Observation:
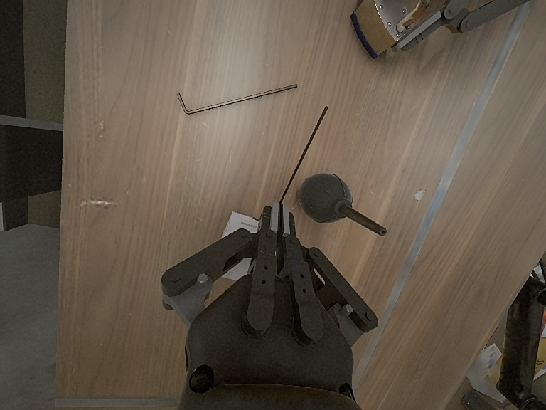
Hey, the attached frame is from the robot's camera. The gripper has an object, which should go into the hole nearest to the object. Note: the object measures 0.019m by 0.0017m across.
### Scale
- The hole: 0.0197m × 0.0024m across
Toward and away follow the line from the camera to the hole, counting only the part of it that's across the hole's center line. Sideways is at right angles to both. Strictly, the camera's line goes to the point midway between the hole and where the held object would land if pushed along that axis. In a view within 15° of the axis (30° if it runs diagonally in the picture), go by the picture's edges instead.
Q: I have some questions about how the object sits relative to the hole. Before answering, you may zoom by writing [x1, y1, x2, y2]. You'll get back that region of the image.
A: [230, 170, 330, 270]
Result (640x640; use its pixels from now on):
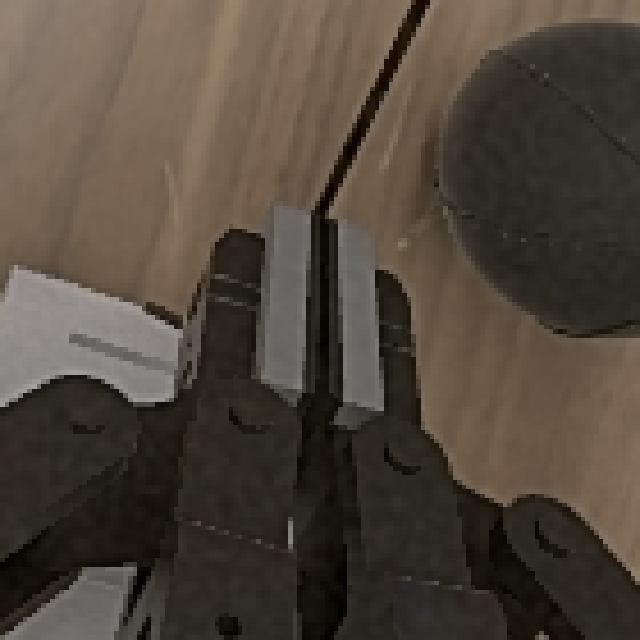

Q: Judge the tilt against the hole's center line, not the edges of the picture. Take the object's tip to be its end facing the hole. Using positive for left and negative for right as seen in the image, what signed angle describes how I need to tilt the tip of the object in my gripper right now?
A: 5.5°

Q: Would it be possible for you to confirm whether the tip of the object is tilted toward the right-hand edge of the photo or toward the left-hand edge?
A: It is tilted toward the right-hand edge.

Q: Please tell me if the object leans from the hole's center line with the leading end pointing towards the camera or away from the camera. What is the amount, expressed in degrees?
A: 4.3 degrees towards

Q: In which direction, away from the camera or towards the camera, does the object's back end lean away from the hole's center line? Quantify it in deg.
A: 4.3 degrees away

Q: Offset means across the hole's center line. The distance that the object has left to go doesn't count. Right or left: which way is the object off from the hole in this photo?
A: It's off to the right.

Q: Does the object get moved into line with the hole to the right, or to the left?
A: left

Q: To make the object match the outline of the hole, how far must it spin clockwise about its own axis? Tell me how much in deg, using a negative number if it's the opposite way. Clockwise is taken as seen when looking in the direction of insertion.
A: -15.0

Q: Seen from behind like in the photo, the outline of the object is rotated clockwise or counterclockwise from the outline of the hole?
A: clockwise

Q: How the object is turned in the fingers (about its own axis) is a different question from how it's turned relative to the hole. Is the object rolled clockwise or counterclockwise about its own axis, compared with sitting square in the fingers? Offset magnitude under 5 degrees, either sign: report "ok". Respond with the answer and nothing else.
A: Clockwise

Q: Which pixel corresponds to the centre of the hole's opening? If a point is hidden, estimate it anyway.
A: (127, 355)

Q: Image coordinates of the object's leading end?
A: (195, 338)

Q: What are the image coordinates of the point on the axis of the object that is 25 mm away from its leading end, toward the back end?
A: (246, 224)

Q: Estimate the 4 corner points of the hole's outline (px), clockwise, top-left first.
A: (70, 331), (184, 367), (182, 378), (68, 342)

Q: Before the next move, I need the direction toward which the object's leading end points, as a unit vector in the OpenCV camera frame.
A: [-0.33, 0.71, 0.62]

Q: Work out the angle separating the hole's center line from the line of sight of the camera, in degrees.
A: 39.0

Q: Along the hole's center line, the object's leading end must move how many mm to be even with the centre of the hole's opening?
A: 12.3 mm

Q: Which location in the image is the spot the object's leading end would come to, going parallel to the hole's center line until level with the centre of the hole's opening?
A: (169, 381)
